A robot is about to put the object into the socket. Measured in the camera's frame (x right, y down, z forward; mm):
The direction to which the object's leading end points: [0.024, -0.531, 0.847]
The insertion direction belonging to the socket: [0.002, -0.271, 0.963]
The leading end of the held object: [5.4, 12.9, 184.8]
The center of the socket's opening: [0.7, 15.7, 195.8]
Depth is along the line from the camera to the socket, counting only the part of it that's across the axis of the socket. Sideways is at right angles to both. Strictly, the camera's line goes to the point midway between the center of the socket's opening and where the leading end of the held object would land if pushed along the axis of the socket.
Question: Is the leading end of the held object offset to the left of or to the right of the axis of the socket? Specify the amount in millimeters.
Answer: Right, 4.9 mm
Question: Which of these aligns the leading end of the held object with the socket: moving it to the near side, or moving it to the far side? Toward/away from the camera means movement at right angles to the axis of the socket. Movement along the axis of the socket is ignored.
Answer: Far side
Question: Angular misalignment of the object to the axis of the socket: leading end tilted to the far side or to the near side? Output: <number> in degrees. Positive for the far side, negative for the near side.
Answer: -16
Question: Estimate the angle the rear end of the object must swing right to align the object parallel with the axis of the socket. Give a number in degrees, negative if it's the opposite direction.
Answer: 2
